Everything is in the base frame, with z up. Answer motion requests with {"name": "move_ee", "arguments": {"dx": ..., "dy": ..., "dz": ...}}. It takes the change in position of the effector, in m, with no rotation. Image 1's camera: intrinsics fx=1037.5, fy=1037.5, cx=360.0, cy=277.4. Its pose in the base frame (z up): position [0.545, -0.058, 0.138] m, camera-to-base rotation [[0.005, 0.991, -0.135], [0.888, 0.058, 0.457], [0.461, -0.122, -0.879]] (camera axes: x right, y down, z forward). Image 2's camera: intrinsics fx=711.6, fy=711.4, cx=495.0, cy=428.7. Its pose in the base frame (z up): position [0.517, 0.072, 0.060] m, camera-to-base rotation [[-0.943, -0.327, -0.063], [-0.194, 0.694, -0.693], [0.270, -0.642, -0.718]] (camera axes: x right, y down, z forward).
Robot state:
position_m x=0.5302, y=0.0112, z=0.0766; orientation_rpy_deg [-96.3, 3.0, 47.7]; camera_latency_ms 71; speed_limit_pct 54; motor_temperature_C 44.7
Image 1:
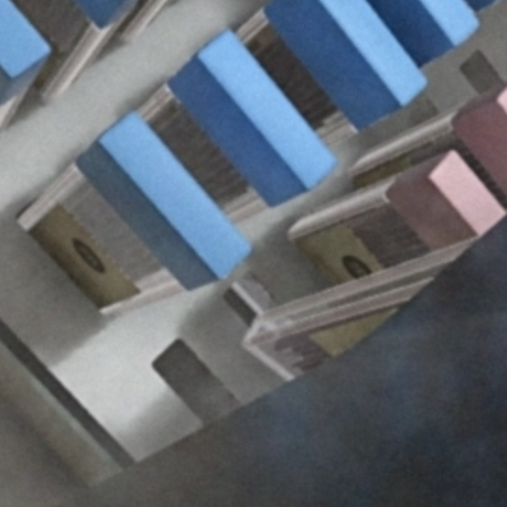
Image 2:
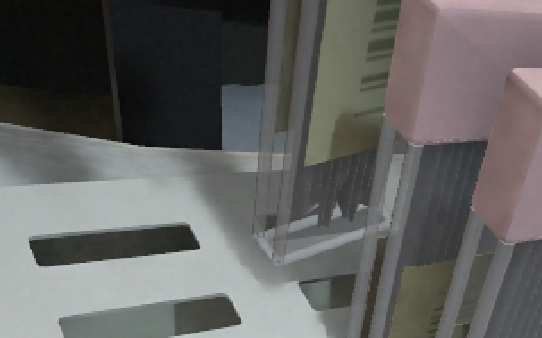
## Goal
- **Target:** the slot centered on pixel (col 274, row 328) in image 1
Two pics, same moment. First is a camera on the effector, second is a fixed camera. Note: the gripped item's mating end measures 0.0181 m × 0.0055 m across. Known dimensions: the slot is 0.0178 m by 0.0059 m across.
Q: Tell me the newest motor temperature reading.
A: 44.7 C

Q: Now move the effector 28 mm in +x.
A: {"name": "move_ee", "arguments": {"dx": 0.0280, "dy": 0.0000, "dz": 0.0000}}
